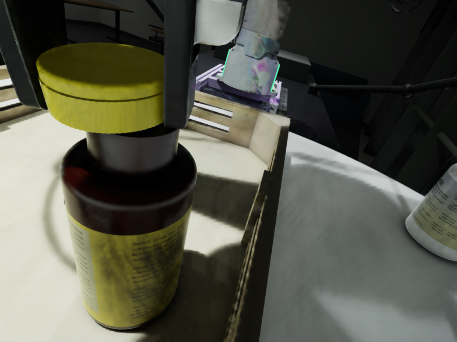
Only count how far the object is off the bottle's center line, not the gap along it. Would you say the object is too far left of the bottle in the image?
Yes

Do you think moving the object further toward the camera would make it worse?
No

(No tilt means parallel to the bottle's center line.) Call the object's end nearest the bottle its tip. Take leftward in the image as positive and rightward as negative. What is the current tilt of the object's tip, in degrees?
-5°

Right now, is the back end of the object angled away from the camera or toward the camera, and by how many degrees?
Toward the camera, 5 degrees
